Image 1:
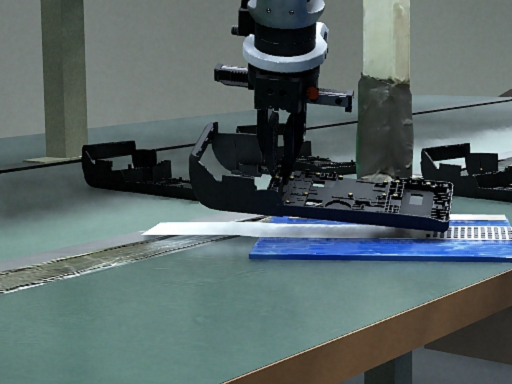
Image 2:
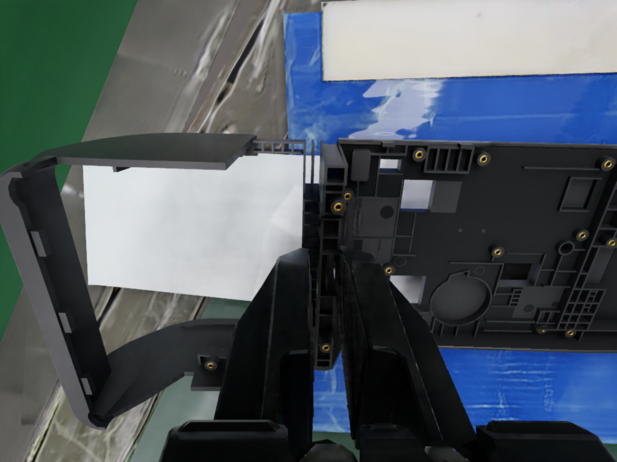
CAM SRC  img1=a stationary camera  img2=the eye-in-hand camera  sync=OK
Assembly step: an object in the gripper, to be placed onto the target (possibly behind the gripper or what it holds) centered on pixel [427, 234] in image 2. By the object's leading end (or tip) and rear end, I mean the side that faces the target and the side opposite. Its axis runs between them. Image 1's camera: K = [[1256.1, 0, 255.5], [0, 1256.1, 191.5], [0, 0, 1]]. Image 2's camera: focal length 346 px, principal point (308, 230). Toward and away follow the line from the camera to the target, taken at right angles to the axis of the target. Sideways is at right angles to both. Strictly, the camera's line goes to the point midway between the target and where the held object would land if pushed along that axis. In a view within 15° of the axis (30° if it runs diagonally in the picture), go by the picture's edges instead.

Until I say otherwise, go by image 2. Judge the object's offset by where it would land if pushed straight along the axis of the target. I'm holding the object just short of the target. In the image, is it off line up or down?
down

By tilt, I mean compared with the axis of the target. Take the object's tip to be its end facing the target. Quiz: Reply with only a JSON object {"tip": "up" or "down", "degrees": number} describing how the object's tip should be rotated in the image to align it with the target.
{"tip": "down", "degrees": 14}

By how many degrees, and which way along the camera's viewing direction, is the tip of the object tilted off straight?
12° toward the camera

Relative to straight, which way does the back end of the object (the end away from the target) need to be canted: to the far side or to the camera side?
Camera side

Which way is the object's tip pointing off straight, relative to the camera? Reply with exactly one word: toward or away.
toward
